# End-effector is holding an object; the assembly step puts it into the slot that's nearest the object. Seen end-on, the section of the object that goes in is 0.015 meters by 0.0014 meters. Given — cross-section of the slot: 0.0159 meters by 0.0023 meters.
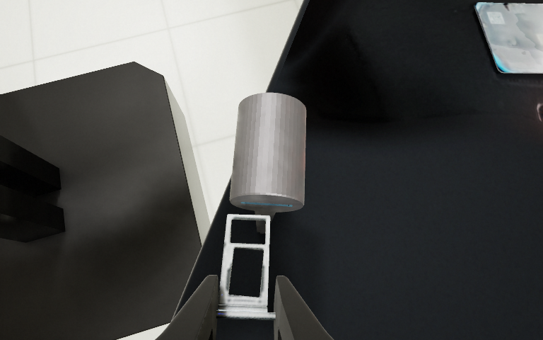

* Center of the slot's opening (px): (266, 204)
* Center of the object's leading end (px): (248, 214)
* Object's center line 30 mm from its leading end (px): (243, 309)
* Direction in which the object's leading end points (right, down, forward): [0.02, -0.89, 0.45]
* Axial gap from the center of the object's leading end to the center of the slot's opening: 4.8 mm
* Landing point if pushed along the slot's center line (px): (249, 201)
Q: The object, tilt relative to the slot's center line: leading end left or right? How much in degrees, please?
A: Left, 1 deg
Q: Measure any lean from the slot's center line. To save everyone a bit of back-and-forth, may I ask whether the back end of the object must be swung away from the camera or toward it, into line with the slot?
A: Away
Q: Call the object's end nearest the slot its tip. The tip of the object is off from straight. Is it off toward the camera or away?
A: away
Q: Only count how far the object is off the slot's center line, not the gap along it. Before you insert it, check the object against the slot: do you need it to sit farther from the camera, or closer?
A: Farther
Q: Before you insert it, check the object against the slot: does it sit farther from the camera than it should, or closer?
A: Closer
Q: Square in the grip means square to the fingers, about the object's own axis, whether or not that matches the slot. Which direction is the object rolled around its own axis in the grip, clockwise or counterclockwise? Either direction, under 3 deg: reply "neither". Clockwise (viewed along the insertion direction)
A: neither
